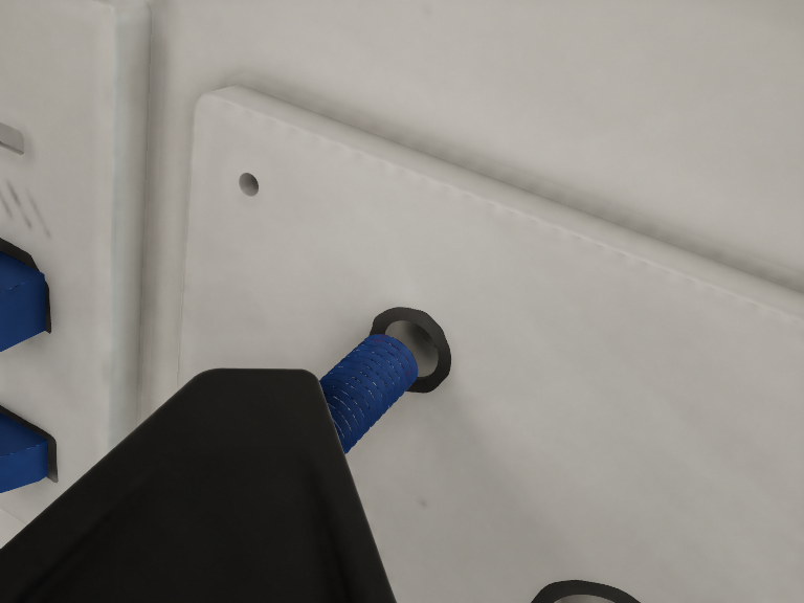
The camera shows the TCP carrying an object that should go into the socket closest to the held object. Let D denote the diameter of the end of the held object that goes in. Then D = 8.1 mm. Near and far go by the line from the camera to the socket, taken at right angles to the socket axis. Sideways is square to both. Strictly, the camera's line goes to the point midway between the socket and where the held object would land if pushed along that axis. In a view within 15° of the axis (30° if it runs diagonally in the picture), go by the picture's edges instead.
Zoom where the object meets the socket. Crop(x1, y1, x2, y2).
crop(250, 200, 490, 440)
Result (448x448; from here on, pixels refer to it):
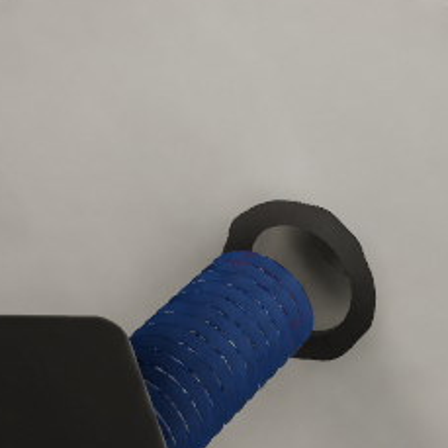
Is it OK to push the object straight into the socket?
Not yet. Swing the object's rear end 7° closer to the camera, pivoting on its leading end. Shift the object 0.6 mm down in the image and 4.5 mm farther from the camera. Then guide it straight in.
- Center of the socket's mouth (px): (296, 281)
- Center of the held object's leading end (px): (260, 301)
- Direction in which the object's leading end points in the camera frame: [0.52, -0.45, 0.72]
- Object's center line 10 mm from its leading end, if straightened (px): (180, 370)
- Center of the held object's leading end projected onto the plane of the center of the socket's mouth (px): (328, 242)
